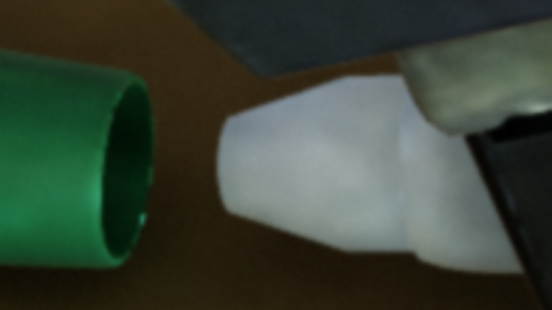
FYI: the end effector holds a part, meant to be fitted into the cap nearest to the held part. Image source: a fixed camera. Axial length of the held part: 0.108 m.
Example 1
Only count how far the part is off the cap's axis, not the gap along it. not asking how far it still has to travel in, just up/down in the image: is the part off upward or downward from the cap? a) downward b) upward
b

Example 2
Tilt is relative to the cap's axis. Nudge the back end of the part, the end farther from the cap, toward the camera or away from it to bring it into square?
Away from it

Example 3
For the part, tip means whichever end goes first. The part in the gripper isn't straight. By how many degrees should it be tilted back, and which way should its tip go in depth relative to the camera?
4°, tip toward the camera

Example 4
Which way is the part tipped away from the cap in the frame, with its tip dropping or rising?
dropping

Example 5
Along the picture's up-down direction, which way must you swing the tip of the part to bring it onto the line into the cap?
Upward

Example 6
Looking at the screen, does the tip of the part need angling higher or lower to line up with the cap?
Higher

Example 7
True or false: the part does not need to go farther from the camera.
True

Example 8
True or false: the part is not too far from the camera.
False
